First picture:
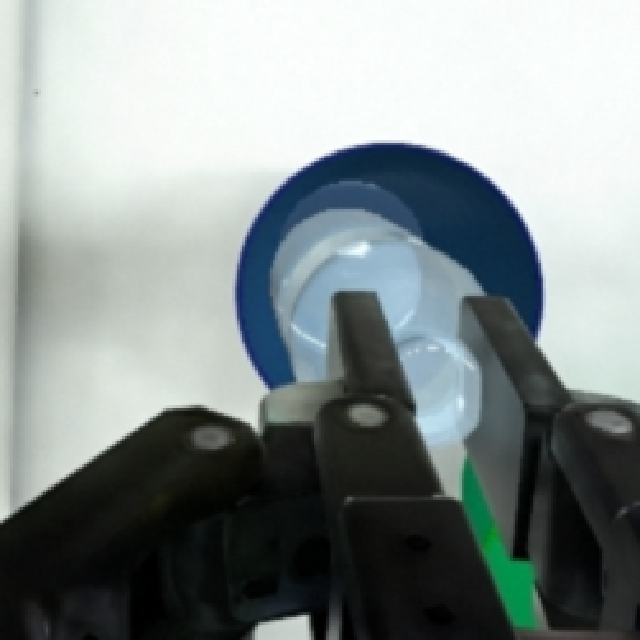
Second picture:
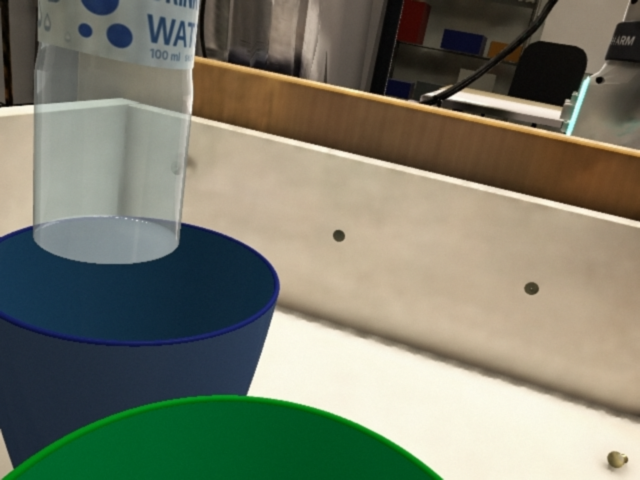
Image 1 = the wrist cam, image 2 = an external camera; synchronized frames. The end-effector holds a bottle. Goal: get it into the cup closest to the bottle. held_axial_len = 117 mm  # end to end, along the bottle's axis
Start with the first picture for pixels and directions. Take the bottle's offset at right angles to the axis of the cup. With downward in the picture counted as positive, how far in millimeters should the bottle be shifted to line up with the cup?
+3.7 mm

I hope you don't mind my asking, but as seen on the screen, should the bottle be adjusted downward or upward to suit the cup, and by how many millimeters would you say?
Downward, 3.7 mm

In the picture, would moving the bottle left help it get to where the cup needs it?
No

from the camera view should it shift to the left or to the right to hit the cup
to the right

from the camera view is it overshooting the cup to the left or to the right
to the left
